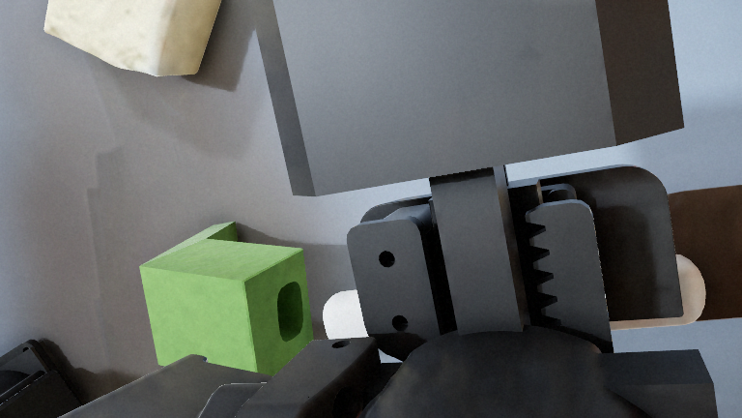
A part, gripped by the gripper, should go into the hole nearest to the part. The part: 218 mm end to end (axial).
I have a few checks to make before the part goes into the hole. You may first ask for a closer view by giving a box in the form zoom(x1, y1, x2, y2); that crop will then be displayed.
zoom(240, 230, 370, 360)
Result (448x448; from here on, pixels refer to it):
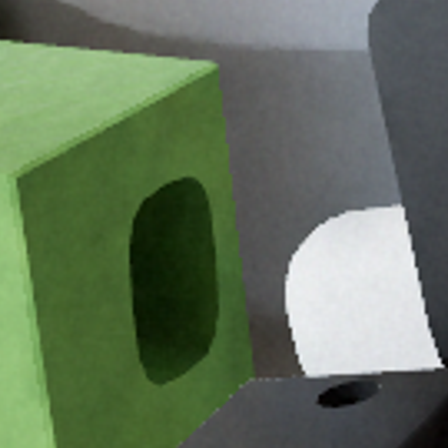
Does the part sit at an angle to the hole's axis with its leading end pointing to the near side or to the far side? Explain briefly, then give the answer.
If it were straight, the part would be seen about 58° from end-on
It's seen about 65° from end-on
Its rear end leans 65 - 58 = 7° to the far side, so its leading end points to the near side
So: near side
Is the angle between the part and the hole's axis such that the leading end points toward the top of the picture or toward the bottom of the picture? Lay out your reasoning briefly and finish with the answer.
Leading end at (297, 319)
10 mm back along its center line: (387, 310)
If it were straight, that would be at (381, 334)
The difference has a component of 24.0 px toward the top of the picture
At about 10.22 px/mm, that's 24.0 / 10.22 = 2.3 mm
Its rear end leans asin(2.3 / 10) = 13° that way, so its leading end points toward the bottom of the picture
So: down
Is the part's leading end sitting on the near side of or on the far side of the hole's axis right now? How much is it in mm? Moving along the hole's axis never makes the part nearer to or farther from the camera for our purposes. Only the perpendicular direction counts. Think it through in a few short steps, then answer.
Leading end at (297, 319), hole at (175, 280)
Gap along the axis ≈ 11.1 mm
Pushed straight in, it lands at (209, 304)
Its miss has a component of 38.0 px to the far side
Scale that way ≈ 5.57 px/mm
Offset = 38.0 / 5.57 = 6.8 mm
So: far side, 6.8 mm
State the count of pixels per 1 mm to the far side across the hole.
5.7
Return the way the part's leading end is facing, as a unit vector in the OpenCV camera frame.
[-0.93, 0.15, 0.33]
